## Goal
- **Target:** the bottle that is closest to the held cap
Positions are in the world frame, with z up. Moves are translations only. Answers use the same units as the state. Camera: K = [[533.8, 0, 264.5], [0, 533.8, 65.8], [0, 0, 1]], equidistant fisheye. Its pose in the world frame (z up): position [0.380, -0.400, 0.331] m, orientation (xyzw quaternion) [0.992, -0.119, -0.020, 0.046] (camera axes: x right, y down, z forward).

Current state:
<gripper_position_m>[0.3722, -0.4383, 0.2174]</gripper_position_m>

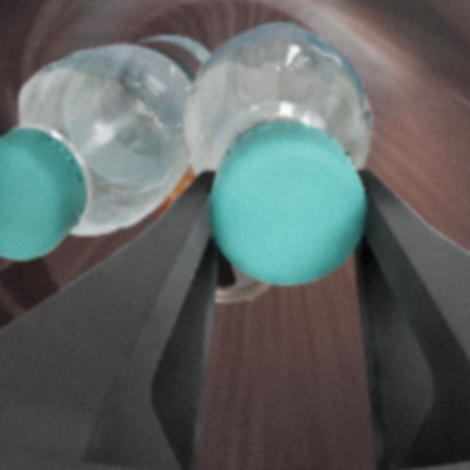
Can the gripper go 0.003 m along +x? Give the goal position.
[0.3752, -0.4383, 0.2174]
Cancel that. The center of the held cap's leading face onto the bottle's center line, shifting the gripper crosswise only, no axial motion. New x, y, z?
[0.3703, -0.4363, 0.2174]
